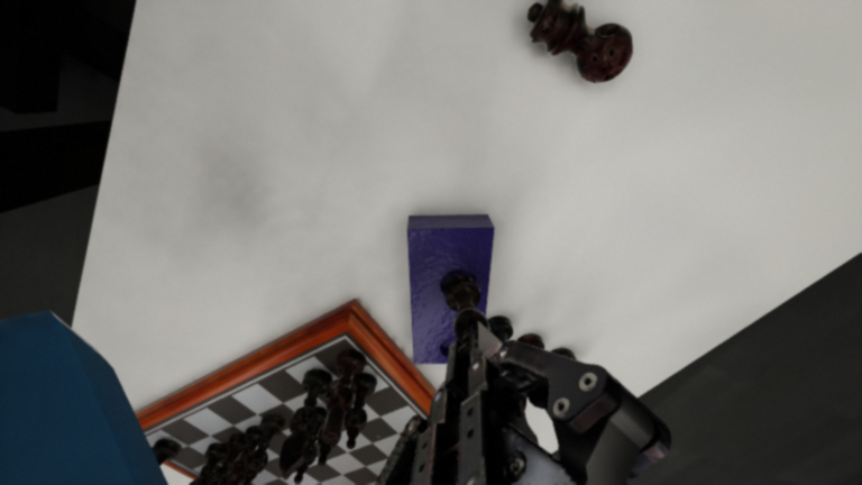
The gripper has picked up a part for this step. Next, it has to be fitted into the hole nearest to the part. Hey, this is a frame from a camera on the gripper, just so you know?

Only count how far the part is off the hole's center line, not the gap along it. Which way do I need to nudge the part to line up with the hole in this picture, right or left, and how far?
Left, 1.7 mm
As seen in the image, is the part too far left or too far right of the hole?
Too far right
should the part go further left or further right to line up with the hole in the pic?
further left
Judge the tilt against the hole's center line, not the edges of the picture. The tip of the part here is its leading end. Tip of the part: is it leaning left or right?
Left.
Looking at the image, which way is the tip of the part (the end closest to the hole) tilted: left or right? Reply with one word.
left
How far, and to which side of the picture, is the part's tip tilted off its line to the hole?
2° to the left
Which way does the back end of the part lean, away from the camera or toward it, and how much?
Toward the camera, 5 degrees.
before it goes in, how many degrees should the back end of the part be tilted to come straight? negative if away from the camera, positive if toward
-5°
